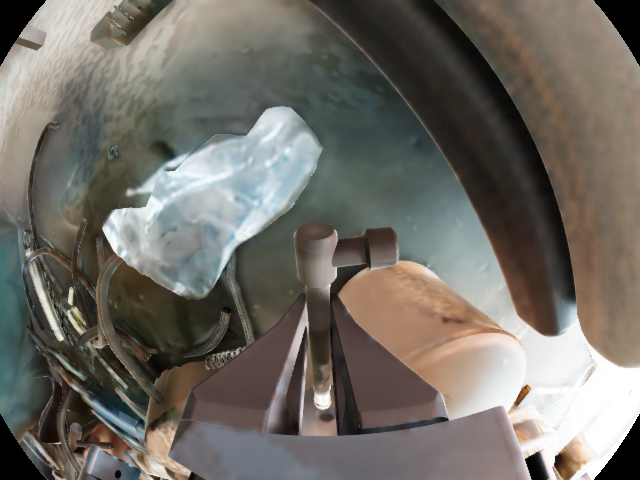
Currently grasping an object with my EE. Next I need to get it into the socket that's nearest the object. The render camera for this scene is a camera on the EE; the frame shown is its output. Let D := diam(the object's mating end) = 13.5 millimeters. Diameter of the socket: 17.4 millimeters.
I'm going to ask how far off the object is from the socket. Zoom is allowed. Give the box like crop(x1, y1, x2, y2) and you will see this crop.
crop(270, 340, 370, 440)
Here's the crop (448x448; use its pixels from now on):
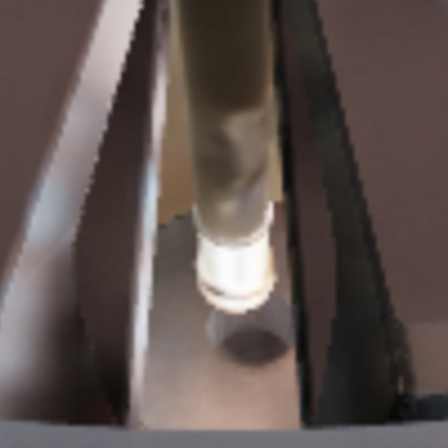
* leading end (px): (236, 281)
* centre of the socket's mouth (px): (252, 327)
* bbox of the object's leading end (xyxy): [199, 250, 273, 313]
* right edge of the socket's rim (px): (297, 326)
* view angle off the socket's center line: 20°
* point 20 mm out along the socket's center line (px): (253, 292)
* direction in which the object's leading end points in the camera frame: [0.03, 0.86, 0.51]

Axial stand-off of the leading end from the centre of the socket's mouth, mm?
Can't tell exactly from this far: about 18 to 43 mm. A closer look would settle it.
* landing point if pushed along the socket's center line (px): (237, 327)
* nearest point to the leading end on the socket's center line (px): (253, 282)
